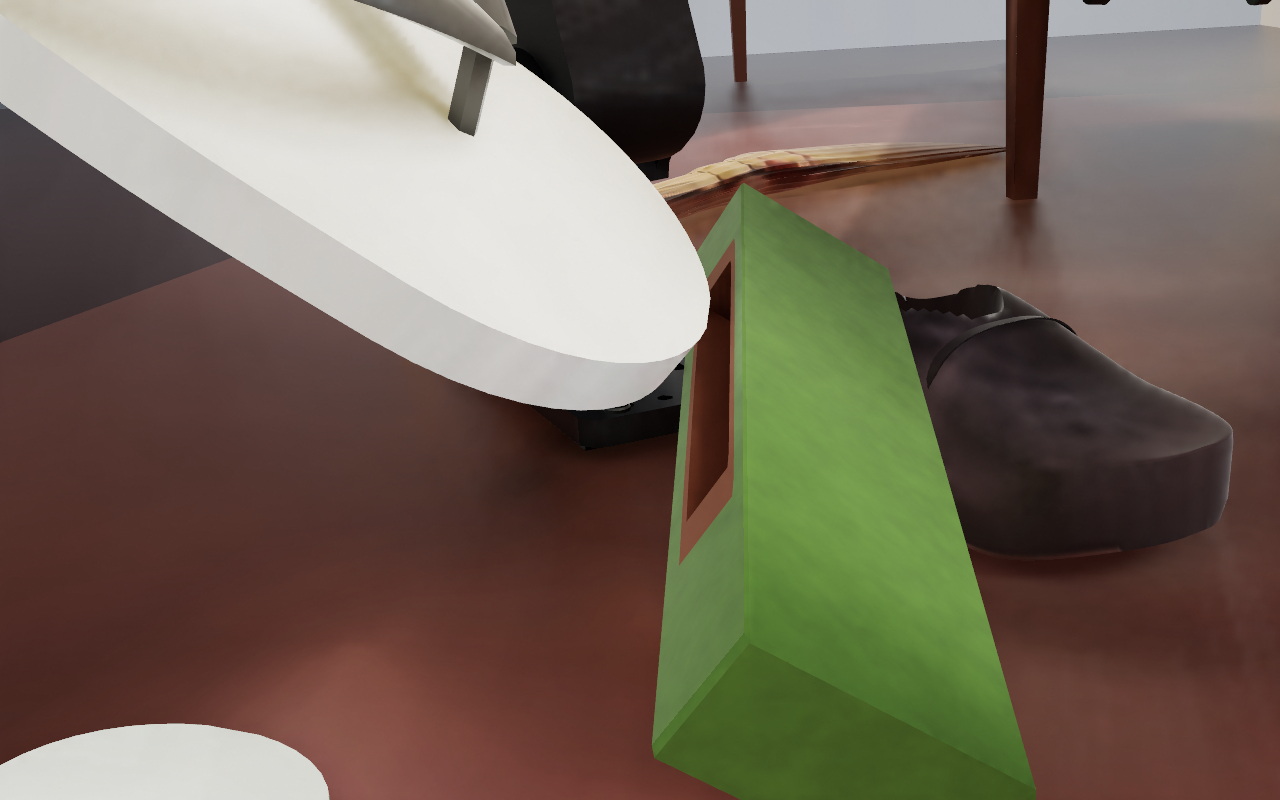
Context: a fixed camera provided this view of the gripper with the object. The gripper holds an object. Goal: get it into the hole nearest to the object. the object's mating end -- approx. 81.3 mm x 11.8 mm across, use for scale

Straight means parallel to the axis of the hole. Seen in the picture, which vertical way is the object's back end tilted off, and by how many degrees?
Up, 3°

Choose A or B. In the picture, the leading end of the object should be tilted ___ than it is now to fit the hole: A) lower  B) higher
B

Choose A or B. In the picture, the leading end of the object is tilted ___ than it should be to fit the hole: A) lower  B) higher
A

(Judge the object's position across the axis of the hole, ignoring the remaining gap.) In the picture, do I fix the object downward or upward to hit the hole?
Fix it downward in the picture.

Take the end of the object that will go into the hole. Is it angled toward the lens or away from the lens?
Away from the lens

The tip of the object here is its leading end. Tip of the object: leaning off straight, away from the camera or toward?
Away

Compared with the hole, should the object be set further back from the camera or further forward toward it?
Further forward

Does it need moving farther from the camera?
No.

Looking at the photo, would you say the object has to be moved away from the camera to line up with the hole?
No
